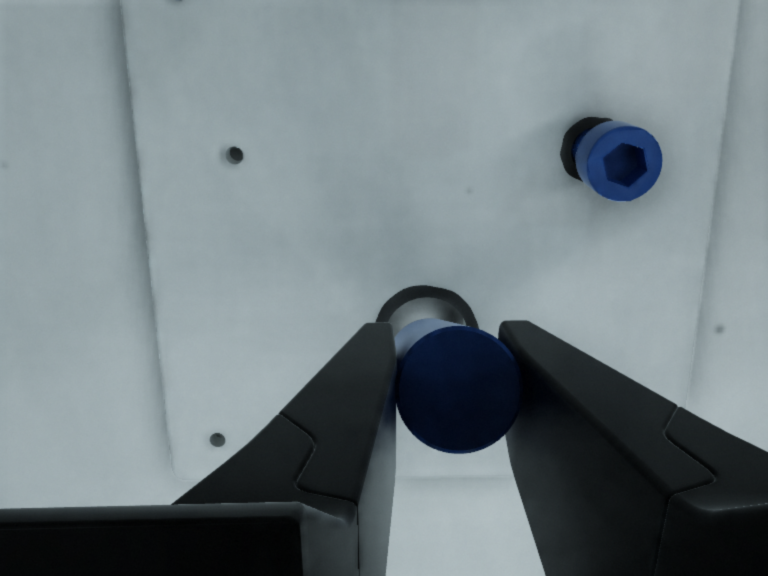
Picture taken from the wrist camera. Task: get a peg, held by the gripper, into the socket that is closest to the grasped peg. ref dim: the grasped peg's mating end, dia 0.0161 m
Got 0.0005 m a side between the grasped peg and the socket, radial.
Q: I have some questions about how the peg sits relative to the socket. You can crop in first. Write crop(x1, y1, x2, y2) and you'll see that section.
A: crop(180, 196, 560, 576)
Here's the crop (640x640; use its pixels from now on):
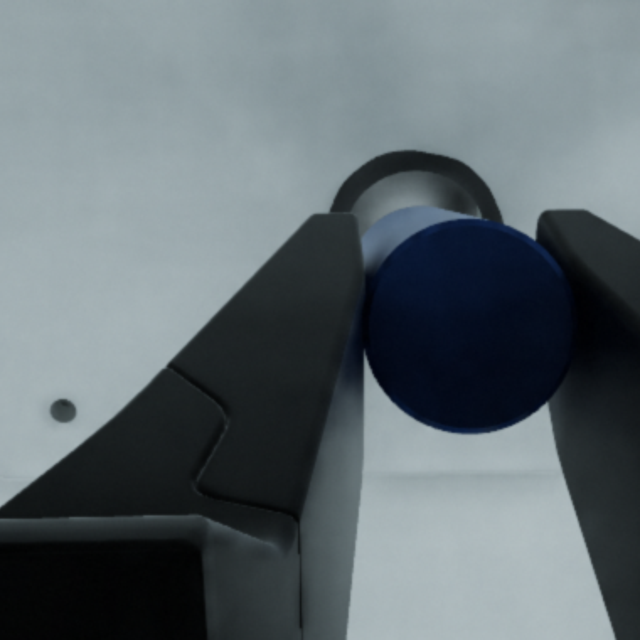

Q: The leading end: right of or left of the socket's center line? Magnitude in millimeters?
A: Left, 0.1 mm

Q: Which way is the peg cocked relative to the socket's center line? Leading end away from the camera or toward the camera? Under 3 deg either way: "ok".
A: Away

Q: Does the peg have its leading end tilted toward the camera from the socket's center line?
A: No

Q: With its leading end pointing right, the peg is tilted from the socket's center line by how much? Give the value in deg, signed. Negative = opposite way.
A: -4

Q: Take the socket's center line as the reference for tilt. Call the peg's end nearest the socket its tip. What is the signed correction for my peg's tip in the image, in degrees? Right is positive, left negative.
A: 4°

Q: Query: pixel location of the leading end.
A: (420, 276)

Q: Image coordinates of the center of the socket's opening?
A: (414, 236)

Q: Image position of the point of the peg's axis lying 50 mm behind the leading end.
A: (470, 324)

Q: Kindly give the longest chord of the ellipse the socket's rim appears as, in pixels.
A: 140 px

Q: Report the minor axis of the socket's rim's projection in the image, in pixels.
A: 129 px

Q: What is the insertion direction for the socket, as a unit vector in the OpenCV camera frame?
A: [-0.01, -0.31, 0.95]

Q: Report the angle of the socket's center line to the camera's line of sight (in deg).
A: 22 deg

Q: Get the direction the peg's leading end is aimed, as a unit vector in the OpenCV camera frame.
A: [-0.01, 0.03, 1.00]

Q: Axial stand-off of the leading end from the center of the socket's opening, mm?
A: 12.1 mm

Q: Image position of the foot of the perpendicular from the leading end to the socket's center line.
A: (421, 277)

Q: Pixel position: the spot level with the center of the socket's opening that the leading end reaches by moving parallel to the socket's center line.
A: (413, 236)

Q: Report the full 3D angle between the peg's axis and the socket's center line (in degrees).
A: 20 deg
